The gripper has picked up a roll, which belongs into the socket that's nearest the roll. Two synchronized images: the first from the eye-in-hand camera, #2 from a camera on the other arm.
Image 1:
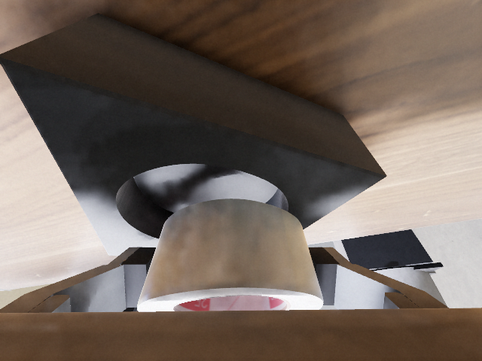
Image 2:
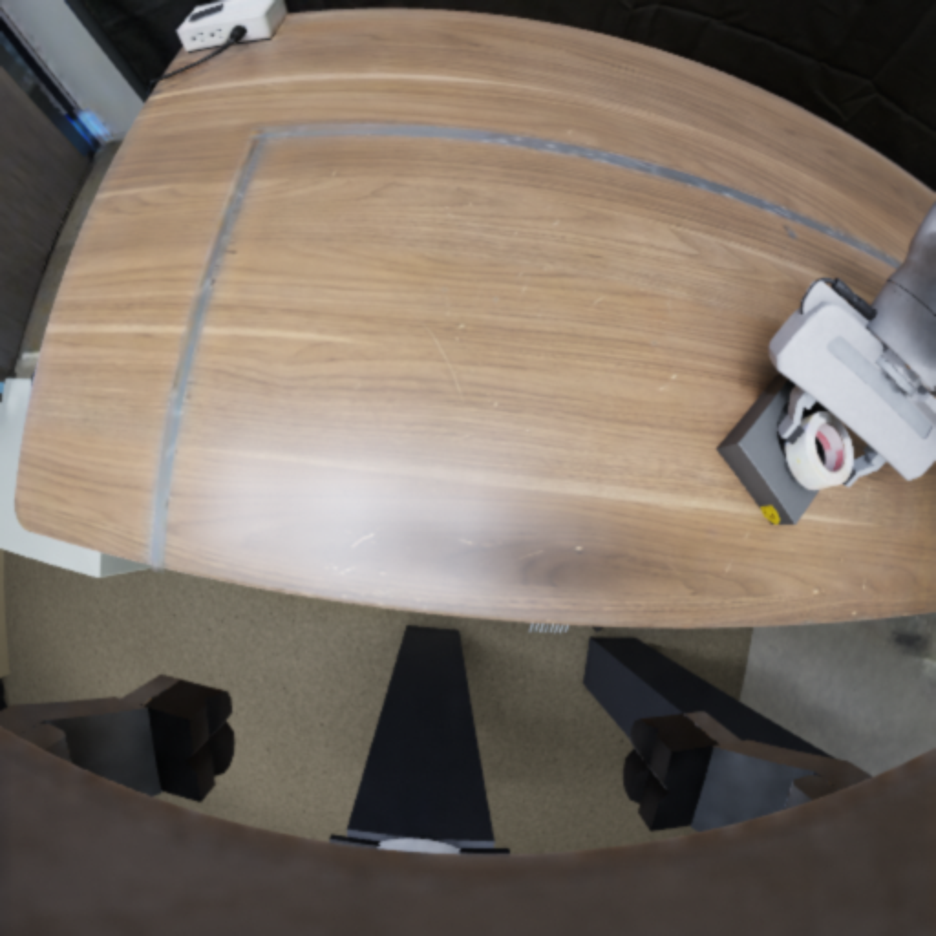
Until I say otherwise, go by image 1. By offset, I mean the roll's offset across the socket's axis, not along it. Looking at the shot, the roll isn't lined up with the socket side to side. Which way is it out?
Right

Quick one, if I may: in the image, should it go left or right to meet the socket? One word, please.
left

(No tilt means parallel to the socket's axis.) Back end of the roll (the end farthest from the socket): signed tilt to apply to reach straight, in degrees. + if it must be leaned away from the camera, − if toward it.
7°

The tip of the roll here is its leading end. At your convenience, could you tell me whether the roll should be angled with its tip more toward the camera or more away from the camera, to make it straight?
Toward

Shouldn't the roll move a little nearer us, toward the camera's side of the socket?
Yes

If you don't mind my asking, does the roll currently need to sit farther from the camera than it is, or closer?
closer

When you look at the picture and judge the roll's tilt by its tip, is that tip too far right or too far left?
The tip is too far right.

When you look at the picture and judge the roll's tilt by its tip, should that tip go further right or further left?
The tip should go further left.

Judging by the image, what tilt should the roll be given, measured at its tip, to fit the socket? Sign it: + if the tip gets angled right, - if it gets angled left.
-2°
